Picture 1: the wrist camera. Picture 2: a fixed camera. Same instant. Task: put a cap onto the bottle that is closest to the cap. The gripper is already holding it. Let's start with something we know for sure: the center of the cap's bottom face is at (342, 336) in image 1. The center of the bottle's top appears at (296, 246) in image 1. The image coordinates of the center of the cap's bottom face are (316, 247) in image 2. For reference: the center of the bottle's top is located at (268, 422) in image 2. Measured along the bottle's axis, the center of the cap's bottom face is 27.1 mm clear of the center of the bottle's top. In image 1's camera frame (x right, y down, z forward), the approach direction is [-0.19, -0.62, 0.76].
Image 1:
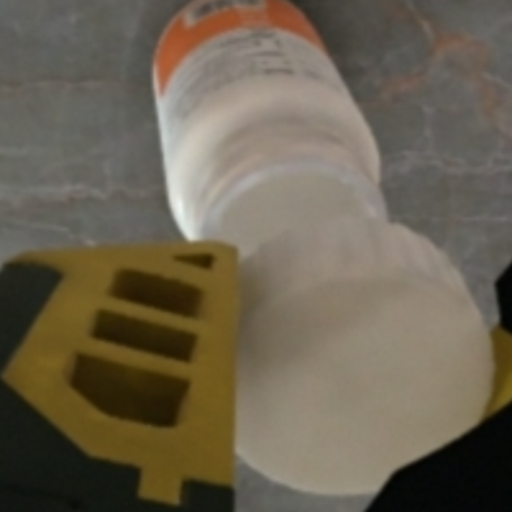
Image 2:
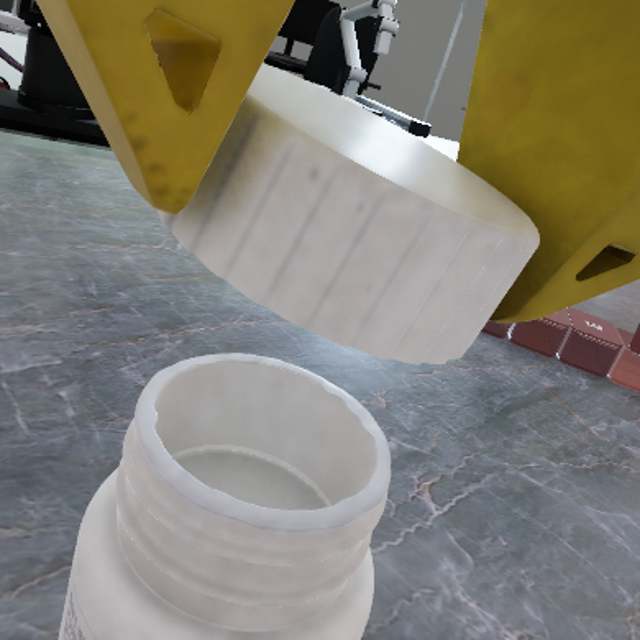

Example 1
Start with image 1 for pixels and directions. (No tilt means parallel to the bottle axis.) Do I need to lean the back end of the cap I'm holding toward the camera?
No.
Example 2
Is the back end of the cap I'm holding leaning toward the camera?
Yes.
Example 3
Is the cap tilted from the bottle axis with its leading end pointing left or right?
right
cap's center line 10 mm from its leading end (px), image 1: (350, 371)
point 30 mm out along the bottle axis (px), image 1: (330, 354)
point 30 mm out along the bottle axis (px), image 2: (332, 221)
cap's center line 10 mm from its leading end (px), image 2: (356, 174)
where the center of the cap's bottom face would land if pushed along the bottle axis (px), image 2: (258, 431)
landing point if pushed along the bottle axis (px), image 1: (309, 240)
